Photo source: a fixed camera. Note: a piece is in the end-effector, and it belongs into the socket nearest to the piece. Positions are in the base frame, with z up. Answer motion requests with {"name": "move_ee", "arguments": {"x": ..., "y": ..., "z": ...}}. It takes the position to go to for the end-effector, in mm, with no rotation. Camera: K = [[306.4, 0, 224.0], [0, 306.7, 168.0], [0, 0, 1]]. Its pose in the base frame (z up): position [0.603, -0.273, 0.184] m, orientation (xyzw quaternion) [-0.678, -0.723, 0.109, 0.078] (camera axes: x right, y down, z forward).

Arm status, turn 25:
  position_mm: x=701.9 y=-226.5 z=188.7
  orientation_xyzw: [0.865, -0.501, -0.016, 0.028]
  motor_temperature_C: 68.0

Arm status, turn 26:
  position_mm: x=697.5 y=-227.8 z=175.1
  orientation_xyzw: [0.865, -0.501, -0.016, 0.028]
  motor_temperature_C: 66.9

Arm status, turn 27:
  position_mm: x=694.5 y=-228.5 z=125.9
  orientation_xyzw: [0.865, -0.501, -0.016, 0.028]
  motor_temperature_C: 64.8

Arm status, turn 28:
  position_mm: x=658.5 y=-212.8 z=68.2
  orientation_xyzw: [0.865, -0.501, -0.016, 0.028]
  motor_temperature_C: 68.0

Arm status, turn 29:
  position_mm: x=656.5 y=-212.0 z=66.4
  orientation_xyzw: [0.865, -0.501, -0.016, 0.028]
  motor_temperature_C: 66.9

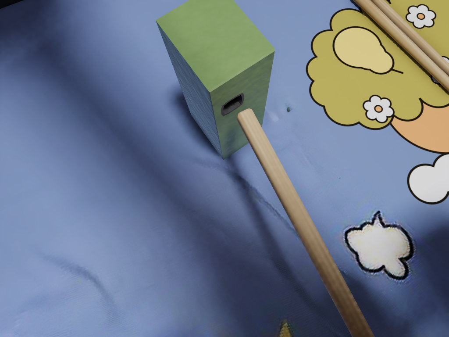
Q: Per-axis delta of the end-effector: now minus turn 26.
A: x=-41.0 y=15.8 z=-108.7
